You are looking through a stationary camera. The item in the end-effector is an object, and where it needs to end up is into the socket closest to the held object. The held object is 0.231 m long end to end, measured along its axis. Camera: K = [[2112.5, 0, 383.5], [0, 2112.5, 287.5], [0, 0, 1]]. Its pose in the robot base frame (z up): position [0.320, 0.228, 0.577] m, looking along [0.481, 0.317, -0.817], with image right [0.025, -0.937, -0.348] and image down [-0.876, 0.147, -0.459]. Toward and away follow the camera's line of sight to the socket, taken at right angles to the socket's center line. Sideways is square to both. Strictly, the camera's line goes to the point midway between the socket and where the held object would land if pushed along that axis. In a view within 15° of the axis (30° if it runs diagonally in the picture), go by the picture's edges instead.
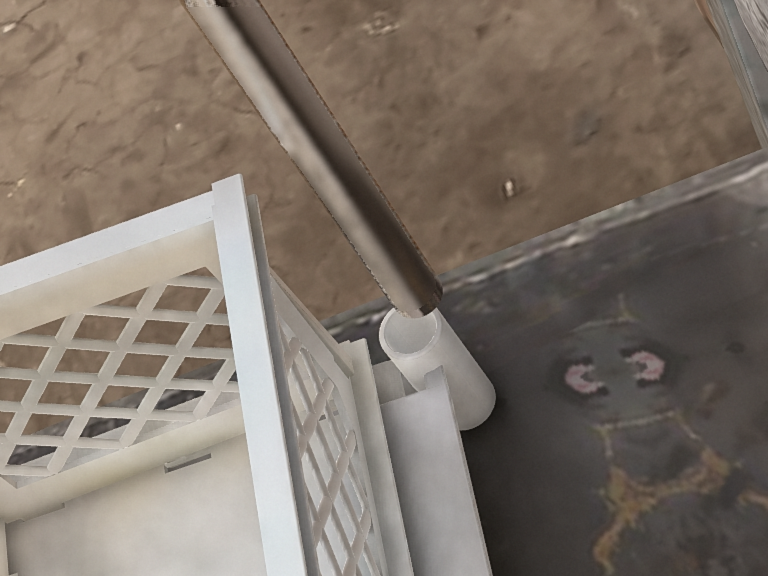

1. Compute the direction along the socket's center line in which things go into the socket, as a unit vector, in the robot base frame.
[0.00, 0.00, -1.00]
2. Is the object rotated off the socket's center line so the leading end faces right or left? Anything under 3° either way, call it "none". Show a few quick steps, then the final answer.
Leading end at (417, 294)
50 mm back along its center line: (361, 211)
If it were straight, that would be at (355, 210)
The difference has a component of 4.0 px right
At about 3.69 px/mm, that's 4.0 / 3.69 = 1.1 mm
Its tail end leans asin(1.1 / 50) = 1° that way, so its leading end points left
Answer: none
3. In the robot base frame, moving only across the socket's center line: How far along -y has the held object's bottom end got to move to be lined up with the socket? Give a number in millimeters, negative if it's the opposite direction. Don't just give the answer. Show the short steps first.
Move right ≈ -7.8 mm, along [0.54, -0.84, 0.00]
Move to the far side ≈ 4.8 mm, along [0.84, 0.54, 0.00]
y: -7.8 × -0.84 + 4.8 × 0.54 = 9.1 mm
Answer: -9.1
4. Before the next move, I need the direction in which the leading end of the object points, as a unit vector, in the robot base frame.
[0.01, 0.03, -1.00]
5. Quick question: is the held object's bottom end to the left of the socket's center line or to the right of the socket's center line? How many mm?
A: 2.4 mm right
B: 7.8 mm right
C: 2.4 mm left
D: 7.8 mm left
B
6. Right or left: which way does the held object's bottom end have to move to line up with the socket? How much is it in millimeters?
Left, 7.8 mm
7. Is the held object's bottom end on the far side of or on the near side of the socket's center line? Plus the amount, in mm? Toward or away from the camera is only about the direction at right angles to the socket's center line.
Near side, 4.8 mm
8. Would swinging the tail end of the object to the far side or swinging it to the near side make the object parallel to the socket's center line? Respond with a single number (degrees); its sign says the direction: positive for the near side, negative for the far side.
-2
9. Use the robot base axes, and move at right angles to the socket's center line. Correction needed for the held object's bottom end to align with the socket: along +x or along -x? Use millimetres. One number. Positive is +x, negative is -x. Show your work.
Move right ≈ -7.8 mm, along [0.54, -0.84, 0.00]
Move to the far side ≈ 4.8 mm, along [0.84, 0.54, 0.00]
x: -7.8 × 0.54 + 4.8 × 0.84 = -0.2 mm
Answer: -0.2
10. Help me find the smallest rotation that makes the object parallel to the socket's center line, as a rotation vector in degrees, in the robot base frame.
[-2, 1, 0]
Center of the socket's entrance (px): (410, 328)
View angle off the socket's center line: 34°
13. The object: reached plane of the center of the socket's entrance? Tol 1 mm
No
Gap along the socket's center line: 19.3 mm
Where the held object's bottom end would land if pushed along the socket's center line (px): (439, 324)
